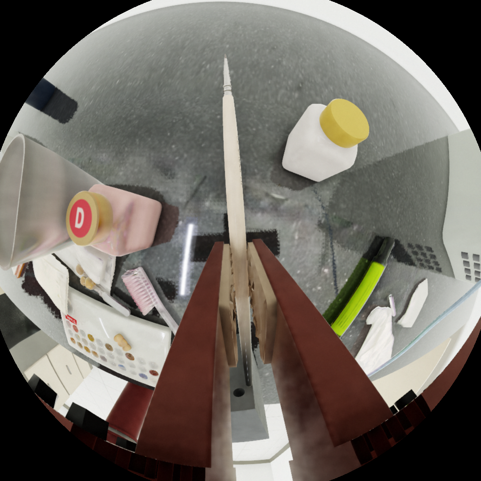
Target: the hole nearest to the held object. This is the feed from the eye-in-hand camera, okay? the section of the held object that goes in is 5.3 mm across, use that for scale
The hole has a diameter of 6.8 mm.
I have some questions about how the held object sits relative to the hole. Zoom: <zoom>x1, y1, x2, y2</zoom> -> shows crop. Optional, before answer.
<zoom>200, 330, 300, 430</zoom>
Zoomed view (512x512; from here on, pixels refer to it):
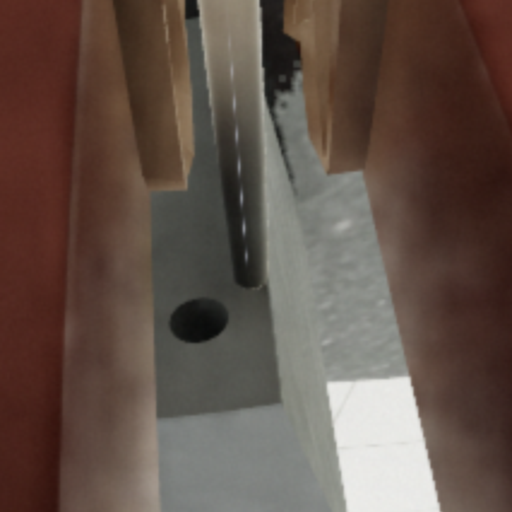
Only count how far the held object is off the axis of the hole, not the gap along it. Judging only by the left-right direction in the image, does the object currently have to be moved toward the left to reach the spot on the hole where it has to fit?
Yes
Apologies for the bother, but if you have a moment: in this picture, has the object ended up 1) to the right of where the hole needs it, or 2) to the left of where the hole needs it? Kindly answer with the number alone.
1
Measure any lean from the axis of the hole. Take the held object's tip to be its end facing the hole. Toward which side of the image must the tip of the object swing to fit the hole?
Right
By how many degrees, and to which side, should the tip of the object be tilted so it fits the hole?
8.8° to the right
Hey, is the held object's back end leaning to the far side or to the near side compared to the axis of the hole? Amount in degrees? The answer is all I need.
near side, 2.7 degrees
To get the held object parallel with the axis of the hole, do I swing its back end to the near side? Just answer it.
no
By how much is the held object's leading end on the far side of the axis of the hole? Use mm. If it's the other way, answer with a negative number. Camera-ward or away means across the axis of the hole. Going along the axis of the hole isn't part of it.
1.1
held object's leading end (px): [251, 282]
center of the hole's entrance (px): [198, 320]
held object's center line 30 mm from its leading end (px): [237, 103]
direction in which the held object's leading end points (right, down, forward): [0.07, 0.99, 0.10]
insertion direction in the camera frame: [0.23, 0.97, 0.10]
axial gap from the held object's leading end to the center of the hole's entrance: 2.3 mm
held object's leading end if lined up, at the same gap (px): [193, 309]
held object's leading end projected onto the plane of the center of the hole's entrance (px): [255, 293]
